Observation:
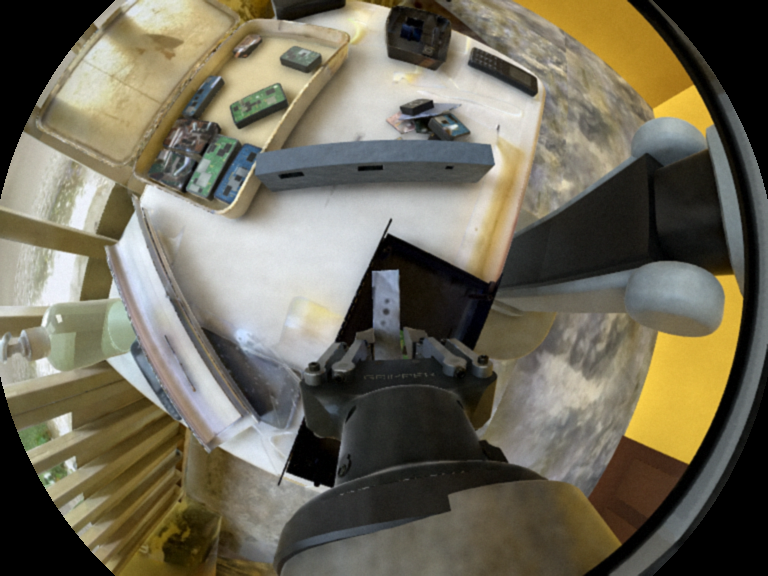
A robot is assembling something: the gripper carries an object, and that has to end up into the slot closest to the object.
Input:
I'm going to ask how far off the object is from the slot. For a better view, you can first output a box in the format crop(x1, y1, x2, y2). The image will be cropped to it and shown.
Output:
crop(240, 40, 560, 360)
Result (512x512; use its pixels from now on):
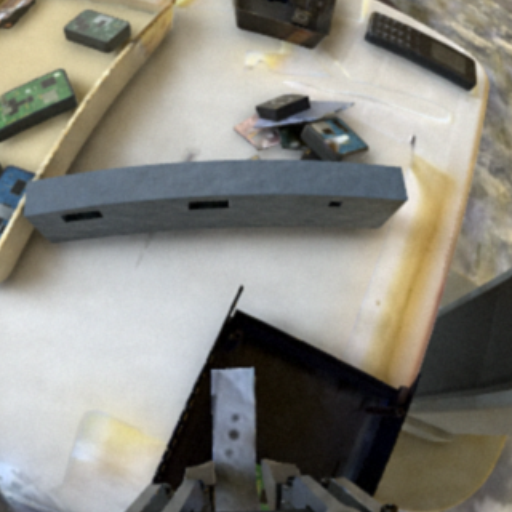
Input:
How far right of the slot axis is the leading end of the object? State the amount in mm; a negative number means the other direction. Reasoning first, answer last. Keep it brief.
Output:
Leading end at (233, 369), slot at (208, 205)
Gap along the axis ≈ 100.1 mm
Pushed straight in, it lands at (222, 199)
Its miss has a component of 14.4 px right
Scale that way ≈ 1.7 px/mm
Offset = 14.4 / 1.7 = 8.5 mm
Answer: 8.5
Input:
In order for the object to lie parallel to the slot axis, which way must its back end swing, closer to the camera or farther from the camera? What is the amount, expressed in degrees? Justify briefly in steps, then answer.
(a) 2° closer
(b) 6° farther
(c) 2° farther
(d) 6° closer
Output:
If it were straight, the object would be seen about 86° from end-on
It's seen about 80° from end-on
Its back end leans 86 - 80 = 6° closer to the camera, so its leading end points farther from the camera
Answer: b
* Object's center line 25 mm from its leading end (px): (235, 415)
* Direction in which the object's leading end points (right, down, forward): [-0.05, -0.99, 0.11]
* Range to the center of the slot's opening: 26.7 cm
